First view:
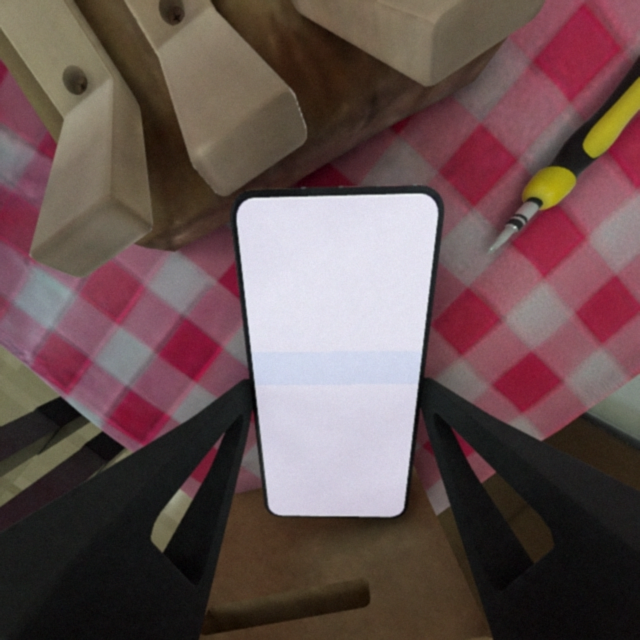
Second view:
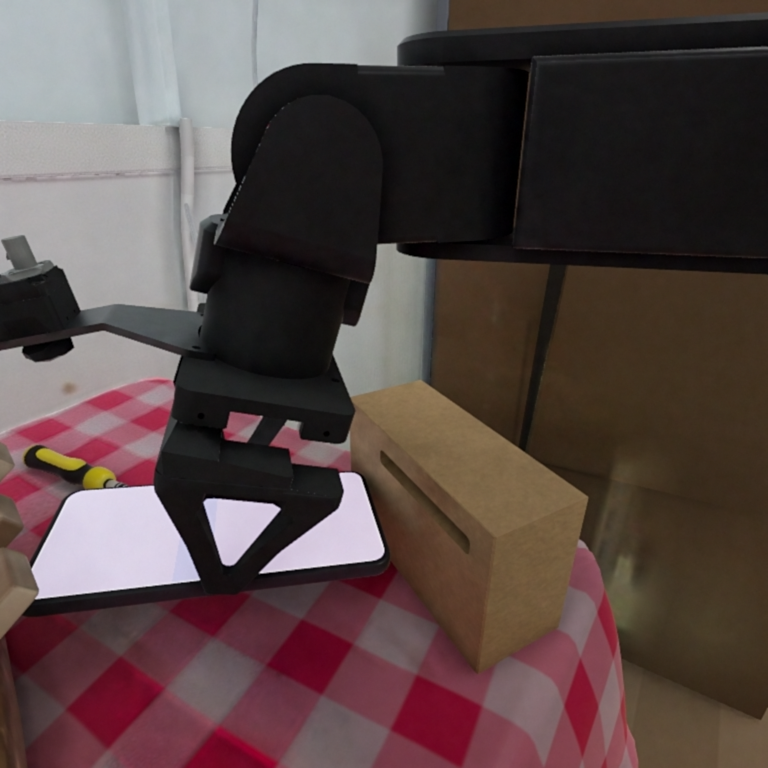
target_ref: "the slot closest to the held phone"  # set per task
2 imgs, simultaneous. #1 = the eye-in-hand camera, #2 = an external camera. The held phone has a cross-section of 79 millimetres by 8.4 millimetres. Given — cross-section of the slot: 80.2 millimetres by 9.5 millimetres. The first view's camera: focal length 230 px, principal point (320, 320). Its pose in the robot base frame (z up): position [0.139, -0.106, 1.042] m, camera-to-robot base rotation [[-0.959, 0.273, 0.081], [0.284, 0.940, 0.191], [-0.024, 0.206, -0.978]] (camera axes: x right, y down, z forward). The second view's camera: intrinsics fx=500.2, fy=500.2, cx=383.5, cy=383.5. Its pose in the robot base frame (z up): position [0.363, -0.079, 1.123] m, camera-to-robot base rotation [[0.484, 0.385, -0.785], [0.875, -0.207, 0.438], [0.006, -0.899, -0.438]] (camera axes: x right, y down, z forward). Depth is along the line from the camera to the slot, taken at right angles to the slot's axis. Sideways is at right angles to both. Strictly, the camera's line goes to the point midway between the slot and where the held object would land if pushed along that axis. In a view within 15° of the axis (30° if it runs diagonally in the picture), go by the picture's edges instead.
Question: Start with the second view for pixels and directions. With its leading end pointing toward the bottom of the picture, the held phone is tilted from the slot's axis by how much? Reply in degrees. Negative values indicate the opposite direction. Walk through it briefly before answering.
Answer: Leading end at (376, 515)
50 mm back along its center line: (285, 524)
If it were straight, that would be at (290, 547)
The difference has a component of 23.9 px toward the top of the picture
At about 1.97 px/mm, that's 23.9 / 1.97 = 12.1 mm
Its tail end leans asin(12.1 / 50) = 14° that way, so its leading end points toward the bottom of the picture
=> 14

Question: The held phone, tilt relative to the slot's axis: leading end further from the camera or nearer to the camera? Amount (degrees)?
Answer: 8° nearer

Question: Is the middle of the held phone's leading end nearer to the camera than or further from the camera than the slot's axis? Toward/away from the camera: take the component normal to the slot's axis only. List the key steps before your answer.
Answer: The second view: leading end at (376, 515), slot at (419, 495)
The first view: leading end at (335, 512), slot at (284, 606)
Let g be the gap along the axis, d the offset away from the second view's camera, and s the offset downward in the second view
s ≈ 2.1 mm
In the second view it looks 25.8 mm out along the axis: 0.9 g + 0.44 d = 25.8
In the first view it looks 40.7 mm across the axis (right is positive): 1.0 d - 0.1 s = 40.7
Solving: g = 8.7 mm, d = 40.9 mm
=> Further

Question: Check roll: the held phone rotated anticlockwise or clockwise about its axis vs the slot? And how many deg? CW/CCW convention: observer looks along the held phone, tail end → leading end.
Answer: 1° clockwise
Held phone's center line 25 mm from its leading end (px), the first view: (335, 478)
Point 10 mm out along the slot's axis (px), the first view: (277, 590)
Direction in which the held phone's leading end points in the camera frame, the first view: [0.02, 0.96, 0.28]
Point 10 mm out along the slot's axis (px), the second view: (401, 502)
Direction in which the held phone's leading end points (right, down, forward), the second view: [0.97, -0.02, 0.25]
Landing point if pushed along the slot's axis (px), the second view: (390, 510)
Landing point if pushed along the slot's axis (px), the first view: (339, 523)

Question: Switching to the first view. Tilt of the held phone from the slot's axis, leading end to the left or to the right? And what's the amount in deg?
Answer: 12° left

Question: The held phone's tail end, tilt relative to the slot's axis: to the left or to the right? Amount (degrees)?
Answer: 12° right

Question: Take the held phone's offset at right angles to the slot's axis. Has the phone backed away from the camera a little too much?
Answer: Yes

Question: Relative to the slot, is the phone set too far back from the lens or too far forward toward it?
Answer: Too far back from the lens, 14.1 mm.
